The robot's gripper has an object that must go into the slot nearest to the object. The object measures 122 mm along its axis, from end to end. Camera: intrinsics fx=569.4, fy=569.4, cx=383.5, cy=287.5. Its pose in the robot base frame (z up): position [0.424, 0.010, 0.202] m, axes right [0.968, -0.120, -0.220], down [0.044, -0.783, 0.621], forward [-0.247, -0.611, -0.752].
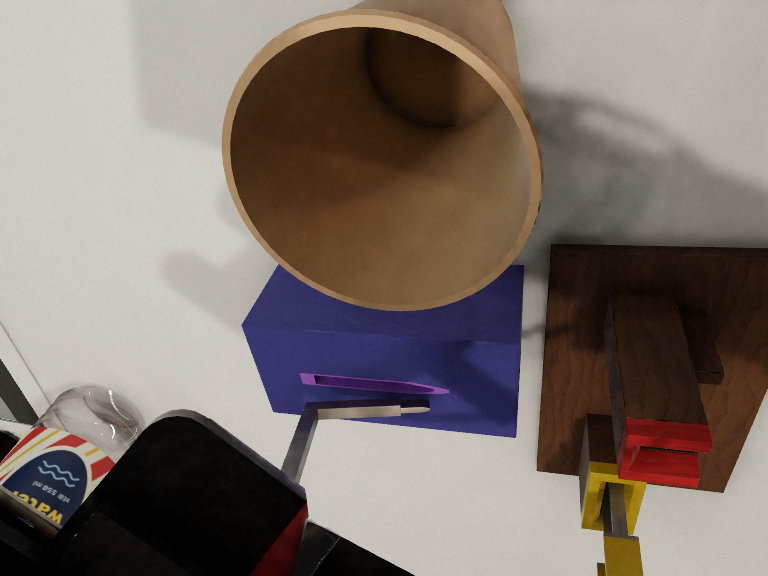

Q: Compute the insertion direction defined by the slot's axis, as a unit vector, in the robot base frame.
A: [0.00, 0.00, -1.00]
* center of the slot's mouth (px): (372, 384)
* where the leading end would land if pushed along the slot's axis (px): (371, 391)

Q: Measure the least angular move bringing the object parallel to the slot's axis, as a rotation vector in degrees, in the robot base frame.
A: [24, -13, 0]

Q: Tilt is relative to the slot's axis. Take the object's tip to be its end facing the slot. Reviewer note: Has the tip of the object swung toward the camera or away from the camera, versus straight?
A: The tip has swung 27° away from the camera.

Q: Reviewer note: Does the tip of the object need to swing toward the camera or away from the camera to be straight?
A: The tip needs to swing 27° toward the camera.

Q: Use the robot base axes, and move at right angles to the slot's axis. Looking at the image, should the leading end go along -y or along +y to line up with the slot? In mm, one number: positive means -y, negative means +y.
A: -4.2
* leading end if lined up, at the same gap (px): (368, 398)

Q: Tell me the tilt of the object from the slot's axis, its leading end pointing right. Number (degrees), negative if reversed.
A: -4

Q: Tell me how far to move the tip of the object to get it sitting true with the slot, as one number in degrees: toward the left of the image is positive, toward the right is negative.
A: -4°
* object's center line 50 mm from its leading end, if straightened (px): (332, 516)

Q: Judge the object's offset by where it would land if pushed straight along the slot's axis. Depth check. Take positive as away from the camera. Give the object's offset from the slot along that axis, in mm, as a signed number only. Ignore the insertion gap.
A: +4.3
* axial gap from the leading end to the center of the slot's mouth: 7.2 mm
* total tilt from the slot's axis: 27°
